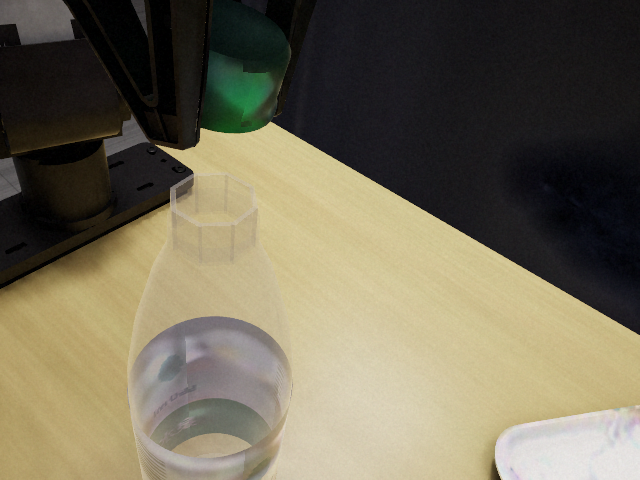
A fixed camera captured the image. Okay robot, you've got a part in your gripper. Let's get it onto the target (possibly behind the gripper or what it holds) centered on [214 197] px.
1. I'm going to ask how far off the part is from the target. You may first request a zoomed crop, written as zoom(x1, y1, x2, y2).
zoom(10, 0, 360, 350)
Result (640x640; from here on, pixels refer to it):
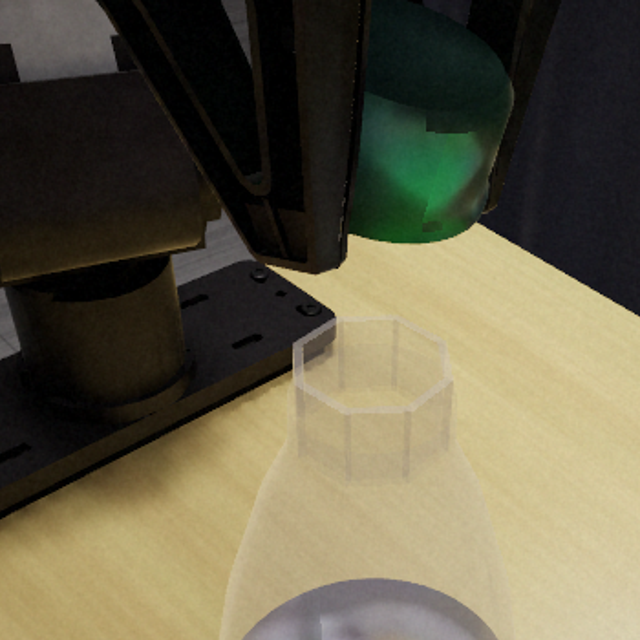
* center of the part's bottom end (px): [375, 169]
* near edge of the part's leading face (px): [373, 240]
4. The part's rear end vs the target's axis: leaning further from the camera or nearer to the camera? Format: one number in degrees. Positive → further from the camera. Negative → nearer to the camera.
-5
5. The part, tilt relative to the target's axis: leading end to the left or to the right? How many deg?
left, 11°
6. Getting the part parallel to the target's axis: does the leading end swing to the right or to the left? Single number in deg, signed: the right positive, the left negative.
11
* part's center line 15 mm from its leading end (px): [398, 74]
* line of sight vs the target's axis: 51°
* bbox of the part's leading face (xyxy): [258, 103, 484, 244]
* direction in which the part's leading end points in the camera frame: [-0.33, 0.64, 0.69]
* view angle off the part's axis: 57°
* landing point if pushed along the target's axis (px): [374, 321]
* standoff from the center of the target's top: 2.65 cm
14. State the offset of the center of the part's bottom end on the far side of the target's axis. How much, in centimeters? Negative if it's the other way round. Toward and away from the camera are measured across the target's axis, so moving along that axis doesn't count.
1.01
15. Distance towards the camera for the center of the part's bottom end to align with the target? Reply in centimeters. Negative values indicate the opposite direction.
1.01
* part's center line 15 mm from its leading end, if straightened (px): [376, 65]
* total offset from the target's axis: 1.01 cm
